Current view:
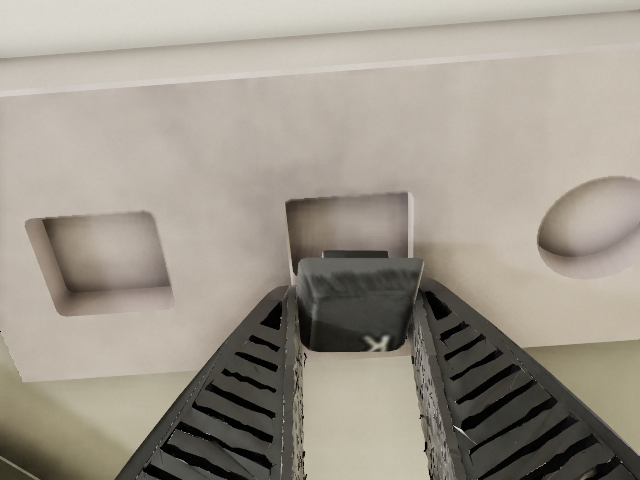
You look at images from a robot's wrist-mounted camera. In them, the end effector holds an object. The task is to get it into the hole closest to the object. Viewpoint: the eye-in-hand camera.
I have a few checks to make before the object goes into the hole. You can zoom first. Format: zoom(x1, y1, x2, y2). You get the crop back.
zoom(220, 110, 460, 350)
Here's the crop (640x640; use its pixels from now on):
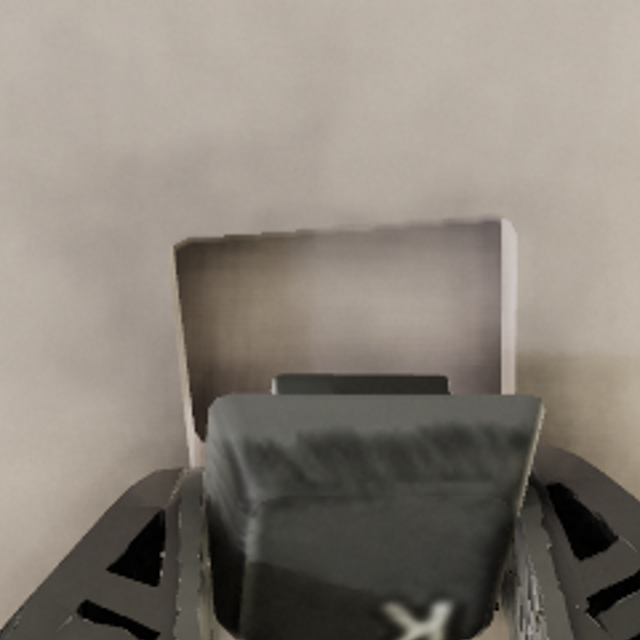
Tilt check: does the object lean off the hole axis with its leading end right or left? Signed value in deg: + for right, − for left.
-1
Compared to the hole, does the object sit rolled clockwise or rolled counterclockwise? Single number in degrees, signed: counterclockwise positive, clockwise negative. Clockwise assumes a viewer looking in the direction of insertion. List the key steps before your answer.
Across its leading end, its midline runs from [266, 435] to [437, 435]
Matched to the hole, that would run from [266, 442] to [438, 427]
So it's rolled about 8° clockwise
Final answer: -8
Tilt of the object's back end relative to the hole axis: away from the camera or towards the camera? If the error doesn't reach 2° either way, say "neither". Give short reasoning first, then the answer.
If it were straight, the object would be seen about 39° from end-on
It's seen about 48° from end-on
Its back end leans 48 - 39 = 9° away from the camera, so its leading end points towards the camera
Final answer: away
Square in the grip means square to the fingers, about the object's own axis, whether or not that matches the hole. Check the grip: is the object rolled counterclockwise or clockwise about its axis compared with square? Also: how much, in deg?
8° clockwise
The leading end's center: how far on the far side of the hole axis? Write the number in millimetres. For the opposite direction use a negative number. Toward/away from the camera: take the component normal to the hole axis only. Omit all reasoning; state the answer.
+2.0
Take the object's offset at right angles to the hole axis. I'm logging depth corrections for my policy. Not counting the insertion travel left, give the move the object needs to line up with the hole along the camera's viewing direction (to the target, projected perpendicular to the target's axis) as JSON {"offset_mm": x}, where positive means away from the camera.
{"offset_mm": -2.0}
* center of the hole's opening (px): [348, 369]
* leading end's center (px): [352, 435]
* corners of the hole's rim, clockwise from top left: [164, 240], [517, 214], [513, 485], [195, 508]
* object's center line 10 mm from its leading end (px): [371, 570]
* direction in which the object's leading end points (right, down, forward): [-0.07, -0.70, 0.71]
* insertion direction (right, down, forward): [-0.03, -0.58, 0.81]
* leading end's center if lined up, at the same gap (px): [352, 407]
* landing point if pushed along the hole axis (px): [348, 396]
